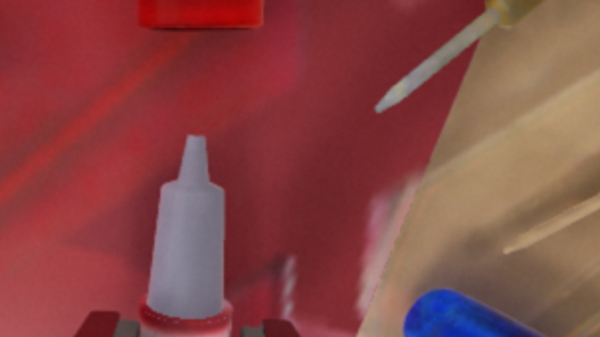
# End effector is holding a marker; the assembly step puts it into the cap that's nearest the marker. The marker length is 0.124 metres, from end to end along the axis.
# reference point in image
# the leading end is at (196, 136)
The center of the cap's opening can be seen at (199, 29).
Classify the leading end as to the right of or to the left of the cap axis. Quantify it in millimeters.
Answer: 0.2 mm left
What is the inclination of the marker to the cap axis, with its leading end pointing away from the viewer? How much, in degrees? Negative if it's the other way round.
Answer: 2
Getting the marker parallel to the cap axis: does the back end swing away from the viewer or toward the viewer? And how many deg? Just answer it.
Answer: 2° away
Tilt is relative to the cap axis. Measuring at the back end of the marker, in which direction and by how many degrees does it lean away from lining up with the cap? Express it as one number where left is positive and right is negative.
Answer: +4°
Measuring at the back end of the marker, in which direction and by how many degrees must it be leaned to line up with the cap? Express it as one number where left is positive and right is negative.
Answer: -4°
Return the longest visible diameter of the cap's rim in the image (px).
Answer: 106
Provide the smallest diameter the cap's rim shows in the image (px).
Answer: 4
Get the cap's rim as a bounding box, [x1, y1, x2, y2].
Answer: [146, 27, 252, 30]
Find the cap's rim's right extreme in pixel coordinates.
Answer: (252, 28)
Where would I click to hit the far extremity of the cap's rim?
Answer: (199, 30)
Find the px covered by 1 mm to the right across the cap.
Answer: 7.8
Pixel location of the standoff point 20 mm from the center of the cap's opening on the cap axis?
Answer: (197, 187)
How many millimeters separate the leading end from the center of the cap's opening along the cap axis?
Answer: 12.8 mm
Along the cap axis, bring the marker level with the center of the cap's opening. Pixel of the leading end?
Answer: (197, 28)
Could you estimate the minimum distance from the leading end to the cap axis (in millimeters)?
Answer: 1.9
